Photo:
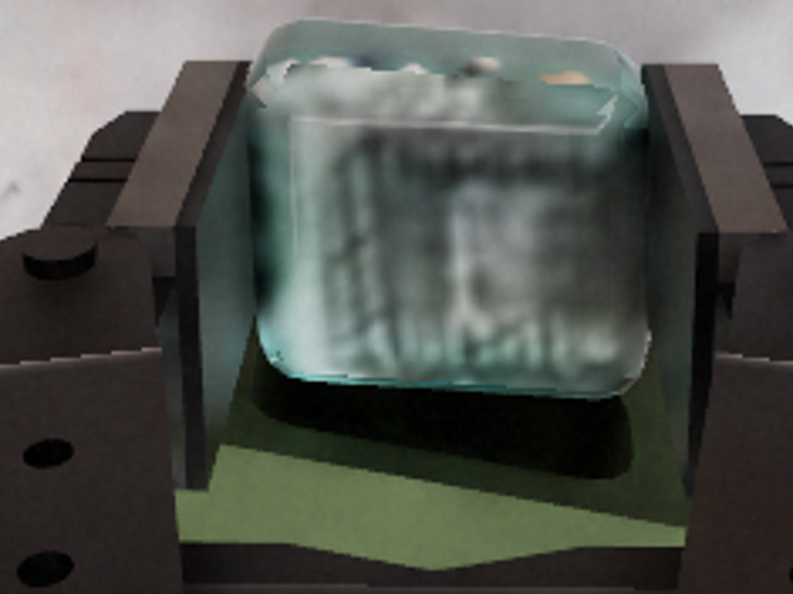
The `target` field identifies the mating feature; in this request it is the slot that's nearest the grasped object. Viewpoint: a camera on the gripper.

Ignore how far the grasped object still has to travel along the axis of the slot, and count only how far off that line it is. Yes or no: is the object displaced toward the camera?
Yes

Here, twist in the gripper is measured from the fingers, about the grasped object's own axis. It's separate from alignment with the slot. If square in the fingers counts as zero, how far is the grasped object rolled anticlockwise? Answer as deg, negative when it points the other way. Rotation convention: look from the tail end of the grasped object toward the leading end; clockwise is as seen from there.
0

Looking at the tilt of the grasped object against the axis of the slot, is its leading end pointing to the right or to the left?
right

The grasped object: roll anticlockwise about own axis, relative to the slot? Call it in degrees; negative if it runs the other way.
1

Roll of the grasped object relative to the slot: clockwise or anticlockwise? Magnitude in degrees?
1 degree anticlockwise
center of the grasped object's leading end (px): [450, 361]
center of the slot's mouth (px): [442, 399]
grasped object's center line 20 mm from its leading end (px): [463, 165]
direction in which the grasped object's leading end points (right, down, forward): [-0.06, 0.96, 0.26]
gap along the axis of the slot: 7 mm
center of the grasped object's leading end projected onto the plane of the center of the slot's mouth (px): [437, 423]
